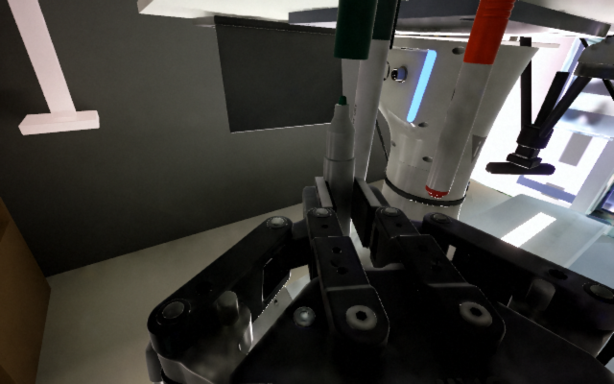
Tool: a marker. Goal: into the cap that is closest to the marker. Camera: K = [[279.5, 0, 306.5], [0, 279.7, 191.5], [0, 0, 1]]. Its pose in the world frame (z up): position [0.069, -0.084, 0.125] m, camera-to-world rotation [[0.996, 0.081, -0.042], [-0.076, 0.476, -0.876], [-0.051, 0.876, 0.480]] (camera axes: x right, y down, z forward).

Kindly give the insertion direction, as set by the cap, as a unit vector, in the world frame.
[0.00, 0.00, -1.00]
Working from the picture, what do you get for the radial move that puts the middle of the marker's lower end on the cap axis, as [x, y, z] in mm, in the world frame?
[1.7, -3.1, 0.0]
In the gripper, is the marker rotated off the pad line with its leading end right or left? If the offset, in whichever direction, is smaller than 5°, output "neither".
neither
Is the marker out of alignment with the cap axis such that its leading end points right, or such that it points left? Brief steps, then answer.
Leading end at (343, 95)
50 mm back along its center line: (338, 190)
If it were straight, that would be at (332, 189)
The difference has a component of 5.5 px right
At about 1.81 px/mm, that's 5.5 / 1.81 = 3.0 mm
Its rear end leans asin(3.0 / 50) = 3° that way, so its leading end points left
Answer: left
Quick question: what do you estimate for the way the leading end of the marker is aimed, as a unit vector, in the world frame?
[-0.06, -0.02, -1.00]
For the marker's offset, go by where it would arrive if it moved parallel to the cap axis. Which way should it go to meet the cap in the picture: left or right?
Right
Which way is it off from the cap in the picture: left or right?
Left
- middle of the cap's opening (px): (350, 58)
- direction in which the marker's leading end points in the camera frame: [-0.01, -0.89, -0.46]
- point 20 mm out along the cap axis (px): (345, 103)
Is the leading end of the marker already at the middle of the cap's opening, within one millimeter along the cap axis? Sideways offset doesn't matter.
no
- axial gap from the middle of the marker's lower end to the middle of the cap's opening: 16.0 mm
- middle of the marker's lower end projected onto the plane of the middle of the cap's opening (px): (347, 58)
